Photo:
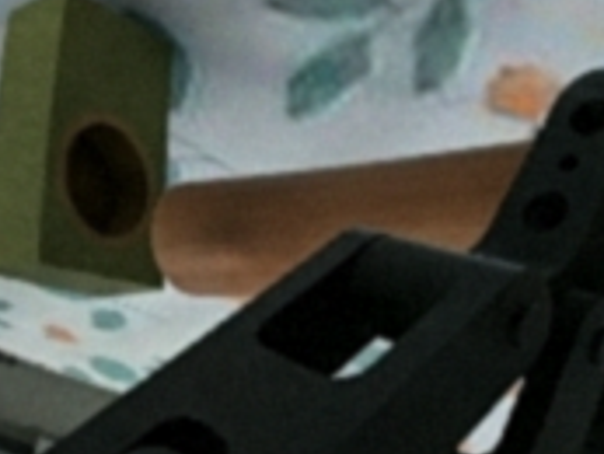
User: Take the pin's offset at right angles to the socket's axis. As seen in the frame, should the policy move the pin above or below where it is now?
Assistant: Above
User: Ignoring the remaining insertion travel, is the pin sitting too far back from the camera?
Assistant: No.
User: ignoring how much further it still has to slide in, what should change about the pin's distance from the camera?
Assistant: make it farther
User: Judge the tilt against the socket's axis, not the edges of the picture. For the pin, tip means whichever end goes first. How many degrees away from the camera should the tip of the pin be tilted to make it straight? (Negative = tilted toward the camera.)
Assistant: -5°
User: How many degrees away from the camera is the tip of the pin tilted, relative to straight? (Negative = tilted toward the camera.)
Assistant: 5°
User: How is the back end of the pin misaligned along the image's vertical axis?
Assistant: Tilted down
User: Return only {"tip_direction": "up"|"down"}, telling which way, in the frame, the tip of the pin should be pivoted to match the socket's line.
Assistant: {"tip_direction": "down"}
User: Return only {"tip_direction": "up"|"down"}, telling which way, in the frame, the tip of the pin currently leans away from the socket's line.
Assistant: {"tip_direction": "up"}
